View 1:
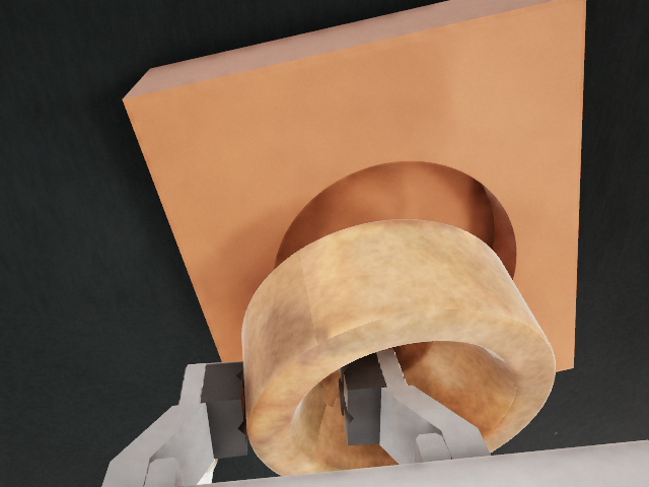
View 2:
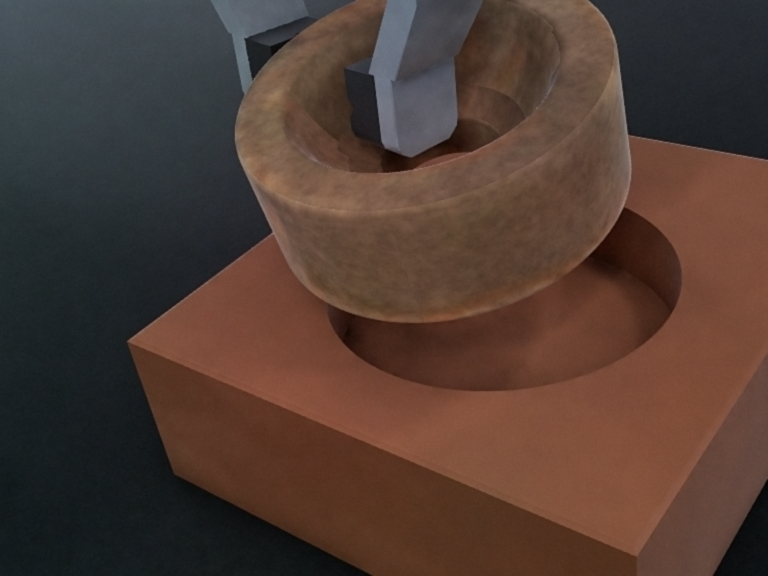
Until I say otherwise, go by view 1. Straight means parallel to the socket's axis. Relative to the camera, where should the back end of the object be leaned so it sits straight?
Toward the camera
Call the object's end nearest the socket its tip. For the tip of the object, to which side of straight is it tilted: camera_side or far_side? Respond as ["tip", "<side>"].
["tip", "camera_side"]
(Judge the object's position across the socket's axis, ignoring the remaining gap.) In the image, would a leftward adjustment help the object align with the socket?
No
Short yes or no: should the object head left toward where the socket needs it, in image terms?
No
